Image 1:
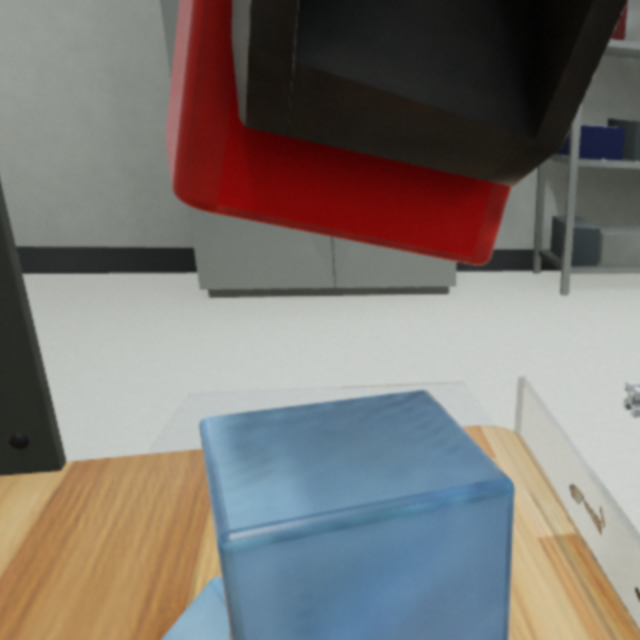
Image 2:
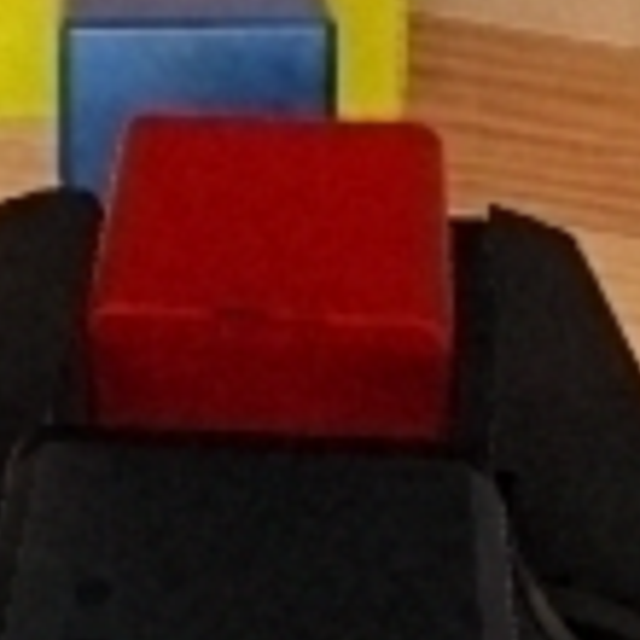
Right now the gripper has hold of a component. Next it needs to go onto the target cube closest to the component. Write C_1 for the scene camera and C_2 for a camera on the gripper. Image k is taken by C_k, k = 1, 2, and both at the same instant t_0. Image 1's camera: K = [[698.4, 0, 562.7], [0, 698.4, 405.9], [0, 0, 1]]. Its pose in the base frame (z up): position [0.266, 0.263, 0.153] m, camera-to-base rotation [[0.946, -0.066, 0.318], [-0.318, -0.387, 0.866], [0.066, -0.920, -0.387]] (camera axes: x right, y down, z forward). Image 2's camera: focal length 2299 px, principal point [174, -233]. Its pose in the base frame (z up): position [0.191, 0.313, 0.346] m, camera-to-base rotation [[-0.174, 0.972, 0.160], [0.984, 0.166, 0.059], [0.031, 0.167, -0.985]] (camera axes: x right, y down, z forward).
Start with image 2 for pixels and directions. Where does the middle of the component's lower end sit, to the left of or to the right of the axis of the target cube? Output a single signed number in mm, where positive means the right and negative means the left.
6.5

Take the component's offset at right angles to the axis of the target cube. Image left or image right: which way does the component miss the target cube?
Image right

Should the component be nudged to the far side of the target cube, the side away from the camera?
No

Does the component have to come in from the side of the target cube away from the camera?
Yes

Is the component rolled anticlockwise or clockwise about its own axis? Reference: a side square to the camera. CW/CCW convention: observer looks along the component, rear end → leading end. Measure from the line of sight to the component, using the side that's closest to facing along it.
Anticlockwise

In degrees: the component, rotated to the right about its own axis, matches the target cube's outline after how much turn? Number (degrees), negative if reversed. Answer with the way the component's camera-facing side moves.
-0.1

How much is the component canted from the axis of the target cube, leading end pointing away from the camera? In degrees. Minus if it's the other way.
-11.7

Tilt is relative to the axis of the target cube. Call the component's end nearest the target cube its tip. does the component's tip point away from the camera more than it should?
no

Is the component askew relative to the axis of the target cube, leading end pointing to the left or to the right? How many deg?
Right, 8.2°
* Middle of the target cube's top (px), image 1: [347, 445]
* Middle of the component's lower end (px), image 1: [323, 203]
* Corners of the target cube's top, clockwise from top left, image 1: [195, 413], [429, 385], [519, 481], [214, 542]
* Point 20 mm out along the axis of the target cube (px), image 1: [336, 267]
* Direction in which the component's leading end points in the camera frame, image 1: [-0.31, 0.88, 0.36]
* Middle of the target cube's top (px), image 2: [198, 154]
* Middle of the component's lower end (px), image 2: [280, 247]
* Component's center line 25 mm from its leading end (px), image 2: [269, 420]
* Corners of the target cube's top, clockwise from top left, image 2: [56, 20], [340, 18], [336, 284], [58, 287]
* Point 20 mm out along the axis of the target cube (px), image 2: [206, 223]
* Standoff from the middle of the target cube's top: 25.4 mm
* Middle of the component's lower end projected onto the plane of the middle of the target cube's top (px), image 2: [262, 156]
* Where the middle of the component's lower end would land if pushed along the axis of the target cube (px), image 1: [337, 422]

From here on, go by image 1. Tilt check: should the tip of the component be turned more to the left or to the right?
right

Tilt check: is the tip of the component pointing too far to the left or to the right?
left
